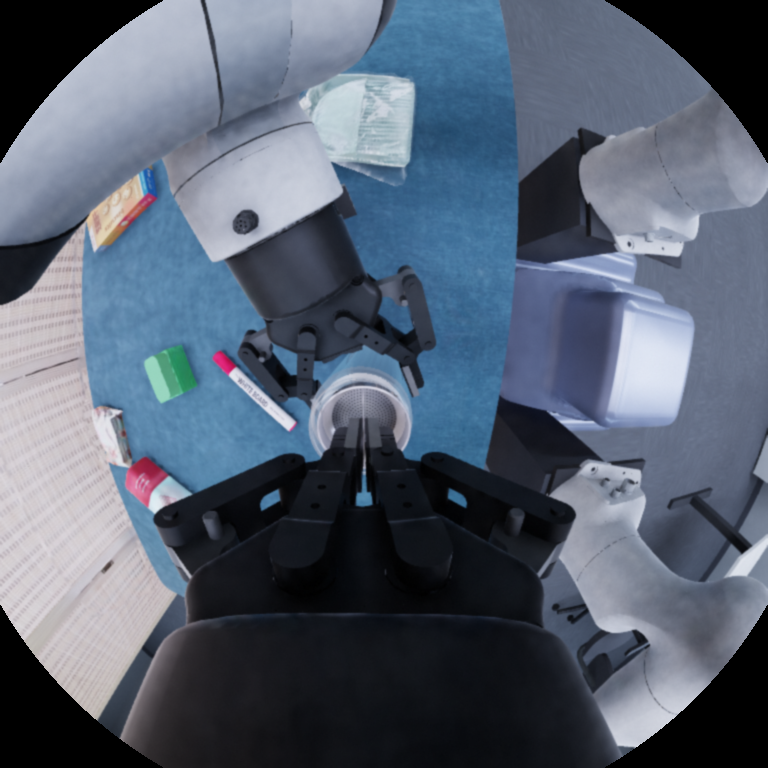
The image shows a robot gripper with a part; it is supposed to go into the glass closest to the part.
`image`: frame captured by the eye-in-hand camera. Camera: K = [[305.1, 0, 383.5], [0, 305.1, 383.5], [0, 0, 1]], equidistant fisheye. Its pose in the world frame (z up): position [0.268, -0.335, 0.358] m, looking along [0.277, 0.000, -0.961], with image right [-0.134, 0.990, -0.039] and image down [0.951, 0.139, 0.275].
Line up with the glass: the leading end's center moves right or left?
left
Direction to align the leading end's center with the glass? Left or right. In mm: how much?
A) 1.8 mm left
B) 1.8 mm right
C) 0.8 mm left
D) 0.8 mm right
A
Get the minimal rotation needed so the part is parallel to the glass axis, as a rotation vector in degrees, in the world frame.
[5, -3, 0]
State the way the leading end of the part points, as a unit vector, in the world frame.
[-0.06, -0.09, -0.99]
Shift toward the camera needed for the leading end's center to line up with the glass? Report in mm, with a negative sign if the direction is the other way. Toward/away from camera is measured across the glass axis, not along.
-13.4
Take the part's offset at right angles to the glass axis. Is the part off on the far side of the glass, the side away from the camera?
No
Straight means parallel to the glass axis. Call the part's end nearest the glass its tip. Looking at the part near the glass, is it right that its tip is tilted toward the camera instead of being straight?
Yes
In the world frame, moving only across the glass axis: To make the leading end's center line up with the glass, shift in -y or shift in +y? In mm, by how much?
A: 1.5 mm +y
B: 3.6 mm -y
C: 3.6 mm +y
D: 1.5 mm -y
B
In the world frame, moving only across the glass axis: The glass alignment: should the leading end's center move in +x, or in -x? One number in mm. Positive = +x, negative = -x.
+13.0
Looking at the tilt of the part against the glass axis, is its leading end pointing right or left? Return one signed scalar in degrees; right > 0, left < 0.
-5.4
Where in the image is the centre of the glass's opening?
(356, 433)
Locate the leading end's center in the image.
(364, 418)
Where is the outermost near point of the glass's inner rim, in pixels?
(368, 391)
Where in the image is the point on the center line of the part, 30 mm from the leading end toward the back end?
(363, 445)
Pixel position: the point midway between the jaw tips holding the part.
(364, 440)
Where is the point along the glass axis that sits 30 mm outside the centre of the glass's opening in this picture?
(350, 457)
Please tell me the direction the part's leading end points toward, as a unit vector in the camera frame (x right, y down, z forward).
[-0.04, -0.34, 0.94]
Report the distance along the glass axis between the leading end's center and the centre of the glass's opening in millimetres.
5.7 mm
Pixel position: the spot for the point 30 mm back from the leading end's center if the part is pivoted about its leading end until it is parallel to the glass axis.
(358, 441)
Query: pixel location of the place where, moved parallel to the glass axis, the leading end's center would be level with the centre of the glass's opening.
(365, 414)
